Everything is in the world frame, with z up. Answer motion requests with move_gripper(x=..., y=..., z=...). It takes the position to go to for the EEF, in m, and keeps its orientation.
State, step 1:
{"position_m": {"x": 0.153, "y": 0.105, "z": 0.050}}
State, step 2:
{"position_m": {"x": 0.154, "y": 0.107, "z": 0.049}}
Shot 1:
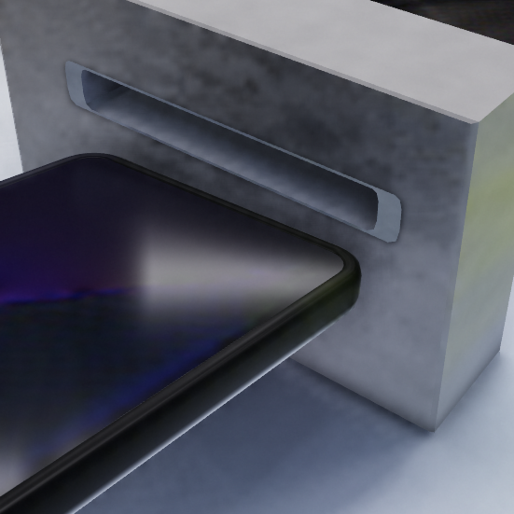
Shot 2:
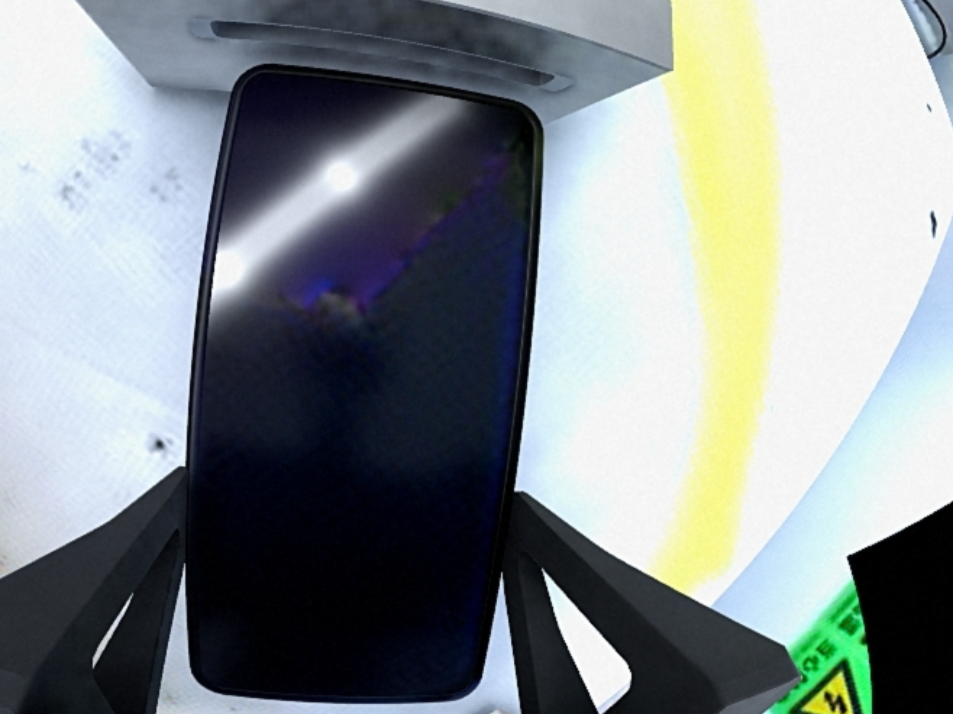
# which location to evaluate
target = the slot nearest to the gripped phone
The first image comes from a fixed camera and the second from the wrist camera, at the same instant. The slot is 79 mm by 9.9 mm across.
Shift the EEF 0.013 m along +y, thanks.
move_gripper(x=0.154, y=0.120, z=0.049)
